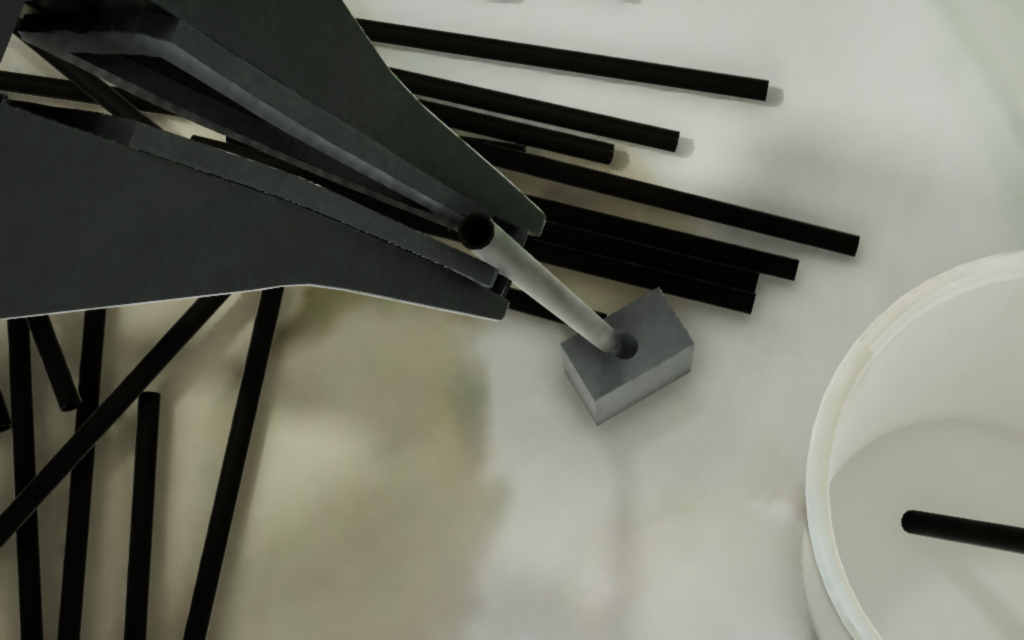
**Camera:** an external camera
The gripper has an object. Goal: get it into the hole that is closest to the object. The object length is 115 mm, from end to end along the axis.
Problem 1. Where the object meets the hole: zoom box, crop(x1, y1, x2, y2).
crop(540, 270, 660, 390)
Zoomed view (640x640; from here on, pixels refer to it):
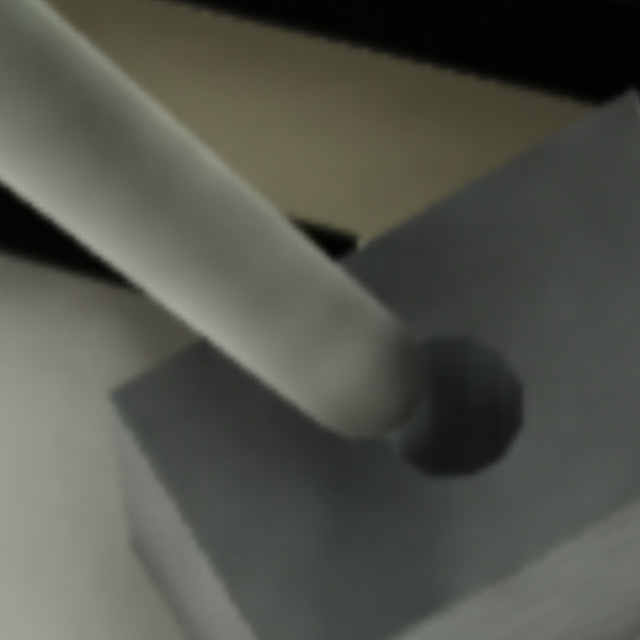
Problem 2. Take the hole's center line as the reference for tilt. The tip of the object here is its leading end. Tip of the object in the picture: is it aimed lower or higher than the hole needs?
higher
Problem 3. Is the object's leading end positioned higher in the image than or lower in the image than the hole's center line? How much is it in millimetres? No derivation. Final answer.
higher, 1 mm
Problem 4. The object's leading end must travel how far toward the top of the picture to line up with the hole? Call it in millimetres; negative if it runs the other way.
-1
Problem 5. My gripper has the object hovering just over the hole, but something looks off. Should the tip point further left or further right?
Further left.
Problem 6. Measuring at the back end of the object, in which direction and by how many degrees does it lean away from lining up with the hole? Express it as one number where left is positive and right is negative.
+7.0°
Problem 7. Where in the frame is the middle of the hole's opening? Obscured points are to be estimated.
(450, 407)
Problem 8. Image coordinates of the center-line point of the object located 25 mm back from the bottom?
(257, 288)
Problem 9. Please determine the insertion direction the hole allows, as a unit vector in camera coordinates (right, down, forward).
[0.06, 0.26, 0.96]
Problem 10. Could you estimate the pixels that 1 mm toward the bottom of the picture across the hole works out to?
29.1
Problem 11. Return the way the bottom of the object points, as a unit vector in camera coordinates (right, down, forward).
[0.18, 0.12, 0.98]
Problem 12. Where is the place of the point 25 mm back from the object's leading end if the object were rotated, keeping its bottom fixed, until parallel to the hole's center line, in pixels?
(355, 176)
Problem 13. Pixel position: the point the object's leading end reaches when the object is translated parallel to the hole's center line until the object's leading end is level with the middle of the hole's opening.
(364, 392)
